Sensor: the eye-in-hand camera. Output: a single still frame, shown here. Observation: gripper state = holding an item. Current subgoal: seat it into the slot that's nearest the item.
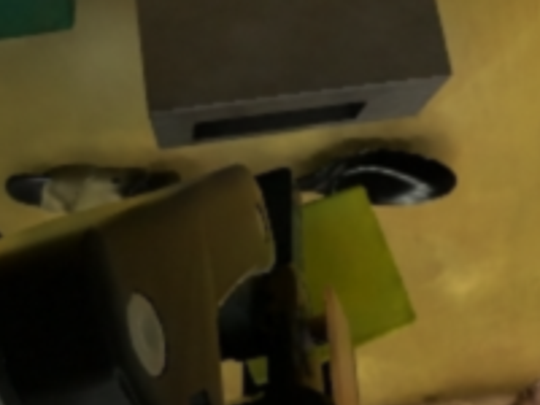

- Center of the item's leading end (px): (282, 213)
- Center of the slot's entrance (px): (278, 121)
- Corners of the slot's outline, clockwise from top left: (191, 123), (368, 100), (356, 119), (193, 140)
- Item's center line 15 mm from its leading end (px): (310, 286)
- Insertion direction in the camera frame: [-0.16, -0.97, 0.21]
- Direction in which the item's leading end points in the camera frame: [-0.35, -0.91, 0.19]
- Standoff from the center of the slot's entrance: 19 mm
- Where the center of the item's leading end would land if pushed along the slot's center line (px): (267, 118)
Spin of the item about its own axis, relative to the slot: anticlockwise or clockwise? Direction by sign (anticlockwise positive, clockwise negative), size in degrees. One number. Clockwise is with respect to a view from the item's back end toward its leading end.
+10.1
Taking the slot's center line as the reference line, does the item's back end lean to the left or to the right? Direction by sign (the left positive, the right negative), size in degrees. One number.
-11.8
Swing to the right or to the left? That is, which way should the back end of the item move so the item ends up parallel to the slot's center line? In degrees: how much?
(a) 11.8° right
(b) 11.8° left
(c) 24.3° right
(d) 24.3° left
b
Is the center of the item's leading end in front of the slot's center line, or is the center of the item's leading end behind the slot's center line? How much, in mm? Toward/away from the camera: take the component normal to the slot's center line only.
Unclear from this view: somewhere between 5 mm in front and 5 mm behind. A closer look or another angle would help.
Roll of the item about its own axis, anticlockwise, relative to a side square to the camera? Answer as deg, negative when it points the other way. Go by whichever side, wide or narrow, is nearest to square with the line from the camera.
+2.7
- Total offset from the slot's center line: 4 mm
